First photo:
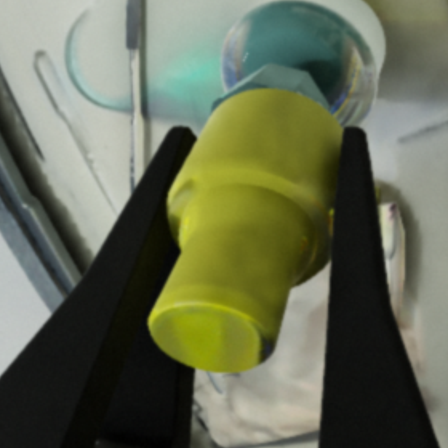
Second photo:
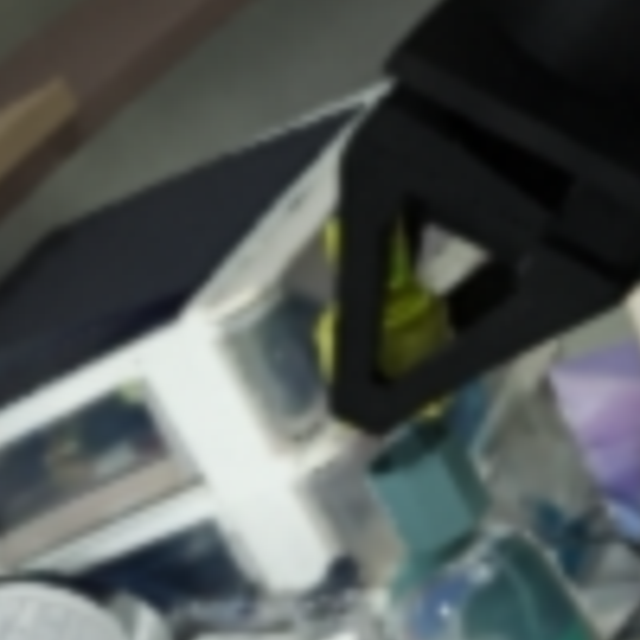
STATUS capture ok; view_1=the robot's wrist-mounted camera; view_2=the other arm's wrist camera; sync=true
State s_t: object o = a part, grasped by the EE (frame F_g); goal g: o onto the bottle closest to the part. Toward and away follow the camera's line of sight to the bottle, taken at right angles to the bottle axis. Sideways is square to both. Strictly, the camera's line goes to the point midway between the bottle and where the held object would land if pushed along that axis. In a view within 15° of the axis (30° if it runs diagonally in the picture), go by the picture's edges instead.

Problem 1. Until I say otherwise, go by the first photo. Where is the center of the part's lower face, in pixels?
(277, 153)

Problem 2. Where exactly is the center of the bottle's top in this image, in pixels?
(259, 137)

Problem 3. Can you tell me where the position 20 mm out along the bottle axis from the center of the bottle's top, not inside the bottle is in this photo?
(235, 168)

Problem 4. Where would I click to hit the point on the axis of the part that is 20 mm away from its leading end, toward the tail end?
(255, 216)

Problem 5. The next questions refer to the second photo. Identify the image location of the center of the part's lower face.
(397, 402)

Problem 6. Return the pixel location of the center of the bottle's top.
(408, 449)

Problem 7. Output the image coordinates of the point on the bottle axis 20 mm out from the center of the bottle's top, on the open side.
(372, 380)

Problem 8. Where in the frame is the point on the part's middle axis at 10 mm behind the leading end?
(390, 366)

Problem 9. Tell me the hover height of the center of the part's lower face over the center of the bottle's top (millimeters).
10.2 mm

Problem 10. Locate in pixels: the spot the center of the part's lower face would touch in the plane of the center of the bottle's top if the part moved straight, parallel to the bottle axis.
(415, 437)

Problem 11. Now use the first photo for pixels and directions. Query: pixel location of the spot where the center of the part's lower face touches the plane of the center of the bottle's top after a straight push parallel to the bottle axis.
(286, 138)

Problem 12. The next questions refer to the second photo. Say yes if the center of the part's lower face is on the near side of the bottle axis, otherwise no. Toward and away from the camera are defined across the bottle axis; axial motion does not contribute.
no
